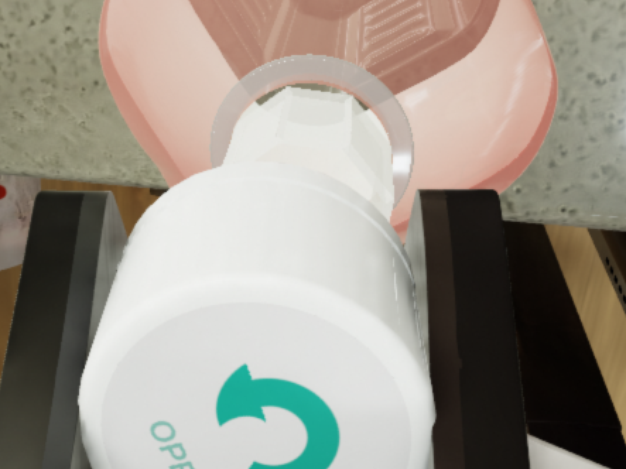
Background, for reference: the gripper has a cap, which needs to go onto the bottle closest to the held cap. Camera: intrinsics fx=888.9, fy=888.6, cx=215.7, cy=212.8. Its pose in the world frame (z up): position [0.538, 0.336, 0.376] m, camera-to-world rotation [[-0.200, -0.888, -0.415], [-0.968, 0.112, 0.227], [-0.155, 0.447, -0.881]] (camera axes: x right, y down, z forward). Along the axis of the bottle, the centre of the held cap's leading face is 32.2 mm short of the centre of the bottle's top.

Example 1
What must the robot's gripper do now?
Swing the cap's tail end 3° left and 2° away from the camera, pivoting on its leading end. Shift the cap 0.27 cm right and 0.64 cm away from the camera. Then slide it straight on.

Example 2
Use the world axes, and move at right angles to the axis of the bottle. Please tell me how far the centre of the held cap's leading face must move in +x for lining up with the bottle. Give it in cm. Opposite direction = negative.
-0.69

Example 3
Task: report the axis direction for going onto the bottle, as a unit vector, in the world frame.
[0.00, 0.00, -1.00]

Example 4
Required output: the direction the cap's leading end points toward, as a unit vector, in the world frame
[-0.02, 0.07, -1.00]

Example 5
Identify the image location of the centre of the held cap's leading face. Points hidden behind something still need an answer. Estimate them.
[265, 298]

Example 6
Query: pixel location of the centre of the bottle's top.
[301, 218]

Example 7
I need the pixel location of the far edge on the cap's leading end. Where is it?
[245, 417]

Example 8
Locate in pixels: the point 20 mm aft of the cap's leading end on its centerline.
[255, 416]

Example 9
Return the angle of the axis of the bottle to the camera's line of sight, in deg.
27°

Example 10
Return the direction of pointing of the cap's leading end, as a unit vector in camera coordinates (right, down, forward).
[0.09, -0.42, 0.90]

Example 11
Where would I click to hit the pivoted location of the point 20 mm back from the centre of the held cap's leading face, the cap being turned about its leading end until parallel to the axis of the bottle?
[240, 421]

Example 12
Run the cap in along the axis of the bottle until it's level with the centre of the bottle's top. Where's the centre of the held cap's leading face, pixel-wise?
[289, 174]
